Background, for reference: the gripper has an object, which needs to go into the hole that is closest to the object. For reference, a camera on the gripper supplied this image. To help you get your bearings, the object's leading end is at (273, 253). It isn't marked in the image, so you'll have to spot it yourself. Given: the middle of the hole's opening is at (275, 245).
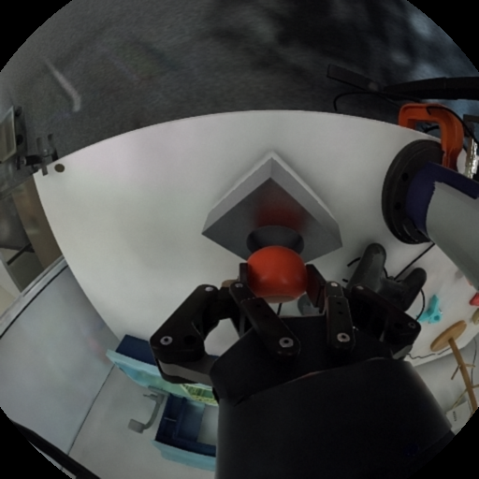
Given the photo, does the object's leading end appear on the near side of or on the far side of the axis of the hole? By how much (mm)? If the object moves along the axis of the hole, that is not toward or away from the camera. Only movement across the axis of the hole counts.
near side, 0.1 mm
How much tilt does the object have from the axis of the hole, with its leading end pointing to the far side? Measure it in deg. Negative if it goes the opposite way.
-9
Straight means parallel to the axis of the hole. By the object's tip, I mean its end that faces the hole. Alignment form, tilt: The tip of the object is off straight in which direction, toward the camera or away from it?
The tip is off straight by 9° toward the camera.
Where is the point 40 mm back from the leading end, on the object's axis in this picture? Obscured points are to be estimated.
(275, 295)
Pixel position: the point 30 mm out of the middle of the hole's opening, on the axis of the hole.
(273, 272)
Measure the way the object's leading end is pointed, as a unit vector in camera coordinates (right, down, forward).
[0.03, -0.86, 0.50]
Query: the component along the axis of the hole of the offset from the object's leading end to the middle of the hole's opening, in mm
9.5 mm
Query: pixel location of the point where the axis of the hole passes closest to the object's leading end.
(274, 253)
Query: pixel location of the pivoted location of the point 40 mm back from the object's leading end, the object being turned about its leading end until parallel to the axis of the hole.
(270, 293)
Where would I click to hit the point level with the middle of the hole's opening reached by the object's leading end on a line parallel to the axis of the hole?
(274, 245)
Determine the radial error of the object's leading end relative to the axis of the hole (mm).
0.7 mm
